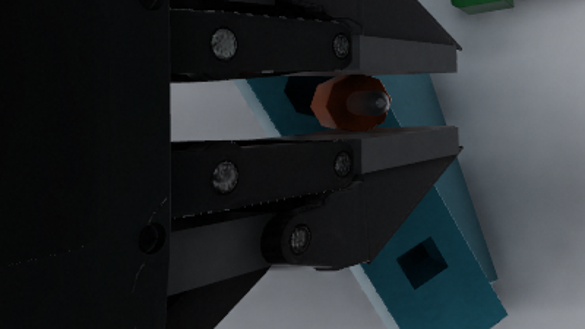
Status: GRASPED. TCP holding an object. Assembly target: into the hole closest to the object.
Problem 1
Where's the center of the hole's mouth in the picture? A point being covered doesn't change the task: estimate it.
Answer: [319, 87]
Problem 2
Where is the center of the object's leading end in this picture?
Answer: [341, 103]
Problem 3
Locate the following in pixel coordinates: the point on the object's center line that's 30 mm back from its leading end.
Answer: [373, 103]
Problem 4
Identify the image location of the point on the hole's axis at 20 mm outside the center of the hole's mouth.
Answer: [335, 86]
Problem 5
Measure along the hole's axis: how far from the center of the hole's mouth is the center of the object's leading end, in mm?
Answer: Can't tell exactly when looking along the axis: roughly 4 to 25 mm. A look from the side would help.
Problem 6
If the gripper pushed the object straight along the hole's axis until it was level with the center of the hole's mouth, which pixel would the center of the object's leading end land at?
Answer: [328, 103]
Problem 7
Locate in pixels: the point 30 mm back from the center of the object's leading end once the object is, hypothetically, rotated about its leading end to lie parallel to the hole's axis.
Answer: [372, 103]
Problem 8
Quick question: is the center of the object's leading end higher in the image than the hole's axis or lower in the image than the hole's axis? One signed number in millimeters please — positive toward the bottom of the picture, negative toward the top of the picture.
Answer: 4
